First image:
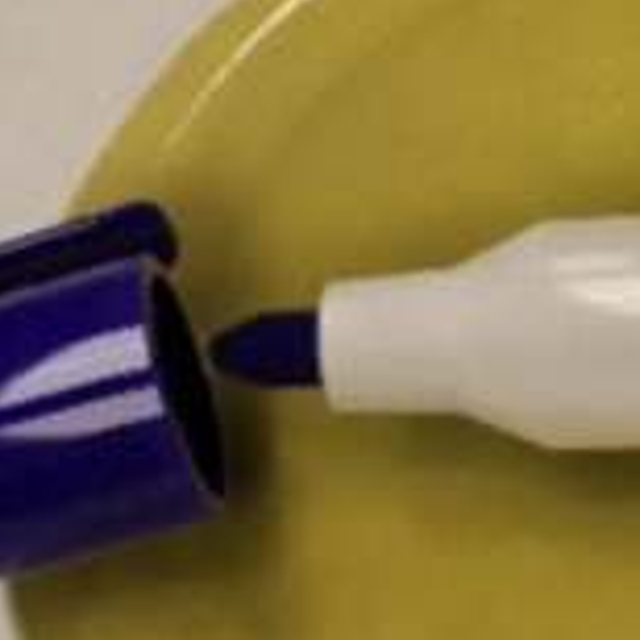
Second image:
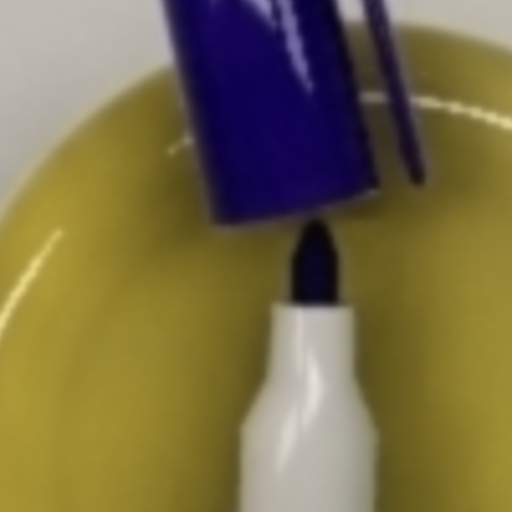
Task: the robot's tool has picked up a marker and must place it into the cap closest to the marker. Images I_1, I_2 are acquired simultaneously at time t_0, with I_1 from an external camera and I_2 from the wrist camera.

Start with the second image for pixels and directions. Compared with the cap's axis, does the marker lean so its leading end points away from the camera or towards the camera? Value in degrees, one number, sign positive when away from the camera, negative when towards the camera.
-1
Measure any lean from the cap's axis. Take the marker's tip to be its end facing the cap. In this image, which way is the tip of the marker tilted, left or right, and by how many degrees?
Right, 15 degrees
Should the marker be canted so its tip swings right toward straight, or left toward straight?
Left
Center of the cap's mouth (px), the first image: [188, 385]
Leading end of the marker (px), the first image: [206, 353]
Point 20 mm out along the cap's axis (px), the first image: [529, 288]
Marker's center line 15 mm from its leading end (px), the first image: [466, 340]
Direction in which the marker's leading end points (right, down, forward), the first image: [-0.96, 0.05, 0.27]
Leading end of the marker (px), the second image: [316, 219]
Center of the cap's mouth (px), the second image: [296, 207]
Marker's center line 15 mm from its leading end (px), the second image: [311, 383]
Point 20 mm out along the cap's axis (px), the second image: [343, 420]
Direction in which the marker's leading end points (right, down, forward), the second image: [0.03, -0.98, -0.21]
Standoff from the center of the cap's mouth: 1.4 mm
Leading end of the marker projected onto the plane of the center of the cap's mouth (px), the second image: [313, 204]
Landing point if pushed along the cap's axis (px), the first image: [182, 360]
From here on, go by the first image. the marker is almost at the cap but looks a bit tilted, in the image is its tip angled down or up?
its tip is angled up.
